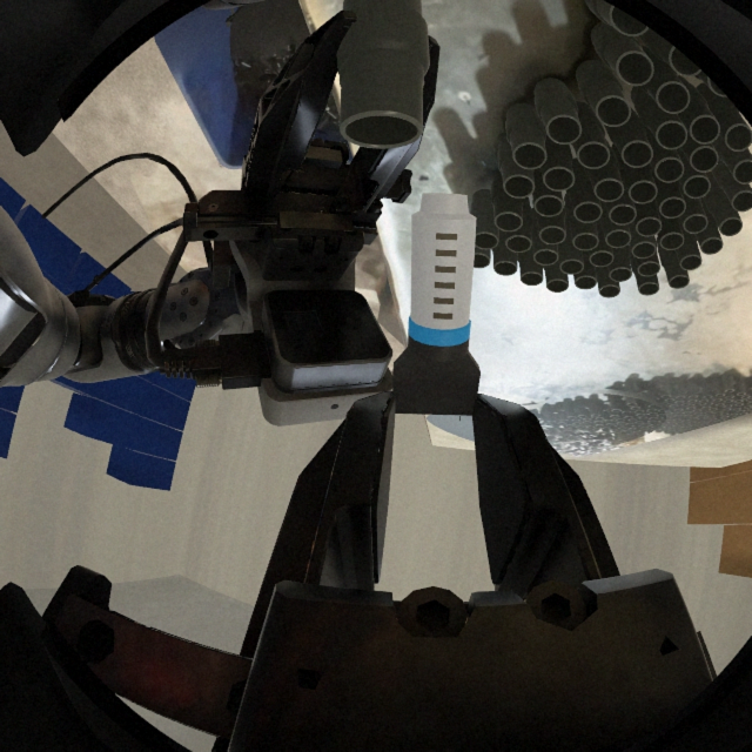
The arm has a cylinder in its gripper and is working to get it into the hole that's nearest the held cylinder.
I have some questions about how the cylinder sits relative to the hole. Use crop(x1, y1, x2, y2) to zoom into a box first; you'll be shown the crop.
crop(280, 80, 680, 480)
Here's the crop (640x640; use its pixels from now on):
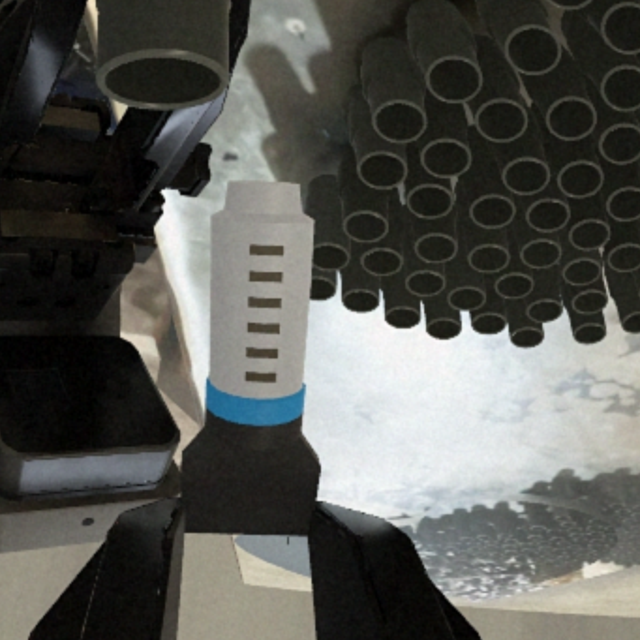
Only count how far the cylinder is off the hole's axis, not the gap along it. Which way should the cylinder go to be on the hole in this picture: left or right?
left
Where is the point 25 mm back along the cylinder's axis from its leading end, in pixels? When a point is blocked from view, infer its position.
[257, 349]
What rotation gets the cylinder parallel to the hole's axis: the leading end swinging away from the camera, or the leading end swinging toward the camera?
away
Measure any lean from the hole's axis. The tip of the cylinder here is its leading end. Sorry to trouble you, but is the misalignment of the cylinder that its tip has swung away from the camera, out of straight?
No
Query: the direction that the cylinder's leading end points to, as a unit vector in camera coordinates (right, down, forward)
[-0.02, -0.86, -0.51]
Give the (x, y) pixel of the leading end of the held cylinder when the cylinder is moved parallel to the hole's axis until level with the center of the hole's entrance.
[259, 63]
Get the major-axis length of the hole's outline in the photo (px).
118
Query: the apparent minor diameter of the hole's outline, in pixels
49
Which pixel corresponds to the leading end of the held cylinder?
[263, 182]
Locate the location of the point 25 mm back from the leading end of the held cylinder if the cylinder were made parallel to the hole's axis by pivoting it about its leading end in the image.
[264, 359]
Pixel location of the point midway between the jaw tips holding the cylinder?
[246, 511]
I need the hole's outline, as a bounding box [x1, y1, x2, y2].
[103, 58, 221, 107]
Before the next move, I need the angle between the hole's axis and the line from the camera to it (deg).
63
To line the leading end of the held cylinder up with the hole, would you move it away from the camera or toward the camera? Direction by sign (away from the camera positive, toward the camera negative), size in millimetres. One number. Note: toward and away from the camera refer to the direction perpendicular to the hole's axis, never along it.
8
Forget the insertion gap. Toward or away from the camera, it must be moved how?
Away from the camera
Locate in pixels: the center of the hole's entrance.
[162, 85]
